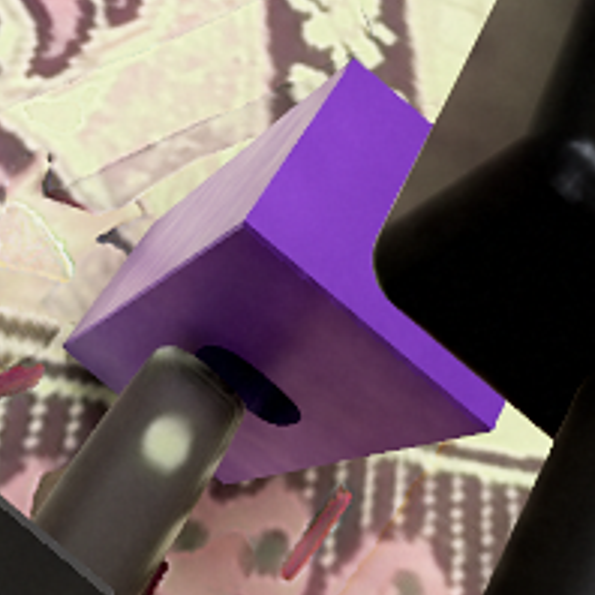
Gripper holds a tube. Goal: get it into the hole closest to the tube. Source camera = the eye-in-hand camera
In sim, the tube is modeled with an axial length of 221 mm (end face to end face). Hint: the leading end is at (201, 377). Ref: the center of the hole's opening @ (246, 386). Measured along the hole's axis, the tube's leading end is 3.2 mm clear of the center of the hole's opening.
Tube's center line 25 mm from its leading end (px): (115, 511)
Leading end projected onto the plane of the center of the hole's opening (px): (211, 362)
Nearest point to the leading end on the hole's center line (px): (236, 402)
